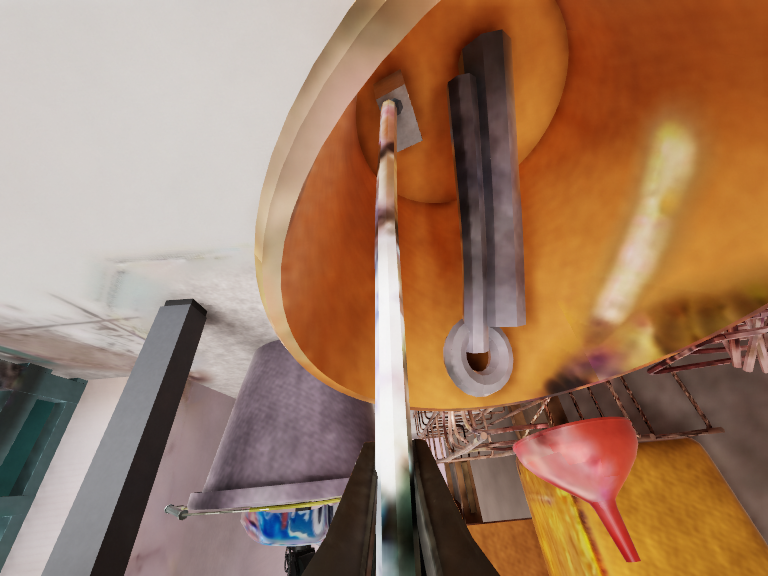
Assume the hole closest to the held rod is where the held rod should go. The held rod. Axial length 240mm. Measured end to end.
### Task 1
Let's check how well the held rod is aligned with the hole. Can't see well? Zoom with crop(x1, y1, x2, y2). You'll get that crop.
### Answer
crop(340, 50, 440, 150)
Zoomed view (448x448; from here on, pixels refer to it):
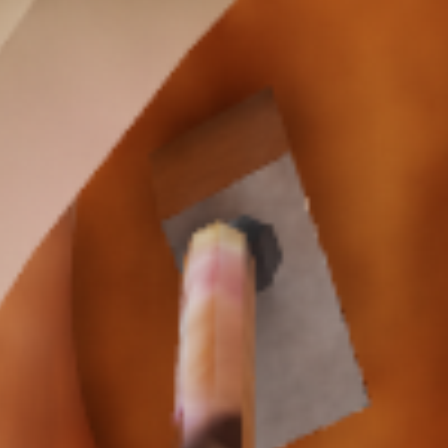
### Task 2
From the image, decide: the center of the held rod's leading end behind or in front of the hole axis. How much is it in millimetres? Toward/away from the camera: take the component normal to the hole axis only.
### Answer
In front, 1.3 mm
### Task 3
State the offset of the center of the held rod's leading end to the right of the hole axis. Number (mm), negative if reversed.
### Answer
-3.7
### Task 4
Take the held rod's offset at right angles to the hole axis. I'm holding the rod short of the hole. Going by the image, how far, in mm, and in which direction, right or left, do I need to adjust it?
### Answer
3.7 mm, right
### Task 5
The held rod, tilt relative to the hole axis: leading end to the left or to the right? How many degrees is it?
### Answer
Right, 5°
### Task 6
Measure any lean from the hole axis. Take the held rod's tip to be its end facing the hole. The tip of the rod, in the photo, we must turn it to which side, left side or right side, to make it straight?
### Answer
left
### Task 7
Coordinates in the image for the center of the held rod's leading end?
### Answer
(218, 261)
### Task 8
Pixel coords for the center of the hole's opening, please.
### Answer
(243, 258)
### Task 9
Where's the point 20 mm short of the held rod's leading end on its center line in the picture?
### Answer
(220, 331)
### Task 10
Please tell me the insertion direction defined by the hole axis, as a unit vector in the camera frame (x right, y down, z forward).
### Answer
[-0.08, -0.82, 0.56]
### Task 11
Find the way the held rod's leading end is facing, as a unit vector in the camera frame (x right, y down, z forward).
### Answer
[0.00, -0.85, 0.53]
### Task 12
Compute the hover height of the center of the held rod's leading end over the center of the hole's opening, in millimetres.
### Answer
1.3 mm
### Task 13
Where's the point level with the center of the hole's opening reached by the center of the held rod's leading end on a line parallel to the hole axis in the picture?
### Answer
(218, 257)
